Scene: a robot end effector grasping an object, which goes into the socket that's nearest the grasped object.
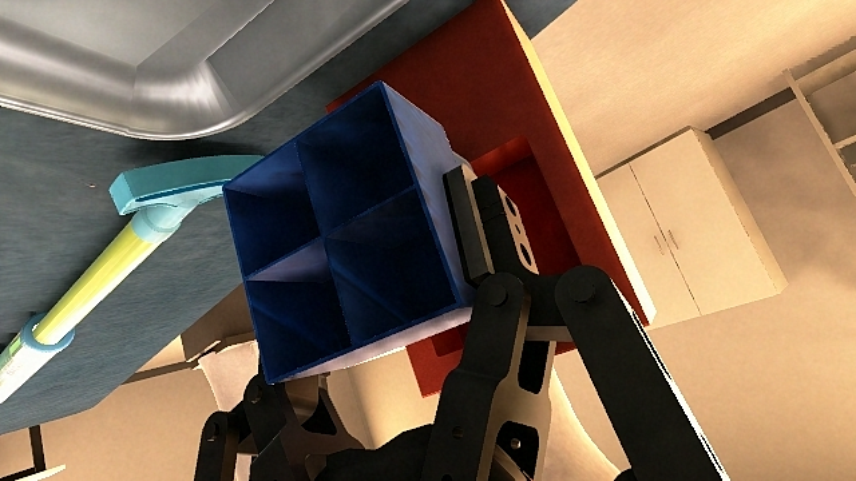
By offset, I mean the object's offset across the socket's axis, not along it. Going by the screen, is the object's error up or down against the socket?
The error is down on the screen.
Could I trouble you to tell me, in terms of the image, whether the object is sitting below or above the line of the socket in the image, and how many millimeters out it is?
Below, 3 mm
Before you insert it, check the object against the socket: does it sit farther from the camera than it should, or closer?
Farther
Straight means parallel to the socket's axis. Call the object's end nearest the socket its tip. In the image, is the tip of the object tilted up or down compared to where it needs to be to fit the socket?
down
